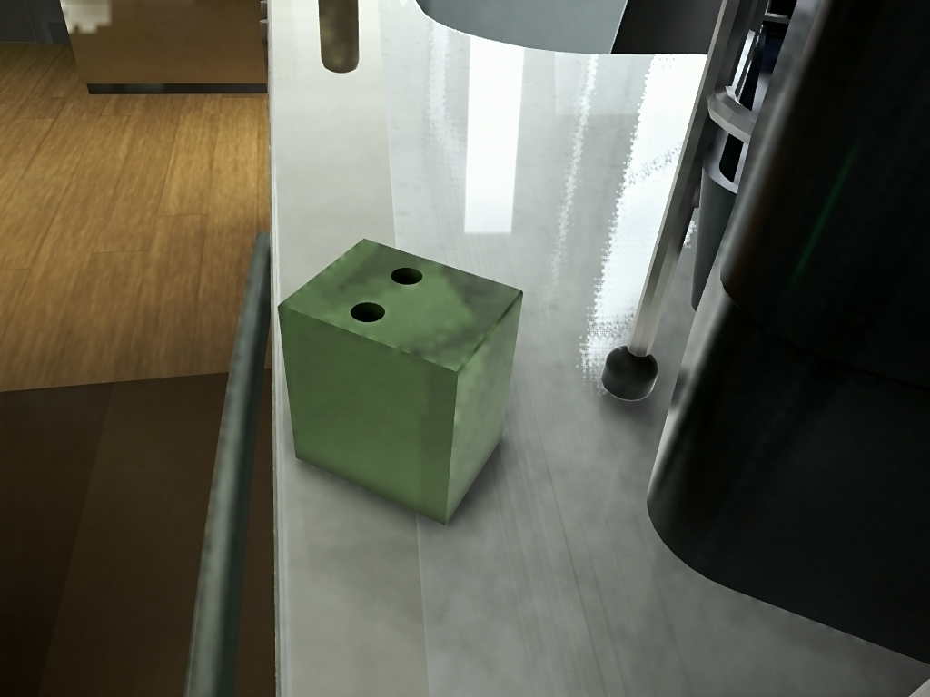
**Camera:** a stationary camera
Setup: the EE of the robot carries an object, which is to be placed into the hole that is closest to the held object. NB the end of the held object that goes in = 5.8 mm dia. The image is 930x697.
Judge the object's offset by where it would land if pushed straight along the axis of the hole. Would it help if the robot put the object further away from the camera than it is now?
No

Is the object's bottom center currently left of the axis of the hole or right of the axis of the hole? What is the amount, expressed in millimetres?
left, 3.4 mm

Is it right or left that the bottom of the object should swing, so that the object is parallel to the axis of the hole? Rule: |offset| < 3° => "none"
none

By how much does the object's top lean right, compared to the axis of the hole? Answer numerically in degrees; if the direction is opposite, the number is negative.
1
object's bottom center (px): (340, 69)
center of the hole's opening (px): (367, 312)
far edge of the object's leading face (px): (340, 63)
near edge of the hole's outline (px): (368, 322)
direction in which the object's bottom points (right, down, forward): [-0.08, 0.77, 0.63]
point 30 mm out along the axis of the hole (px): (364, 168)
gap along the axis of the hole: 45.5 mm
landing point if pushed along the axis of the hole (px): (350, 306)
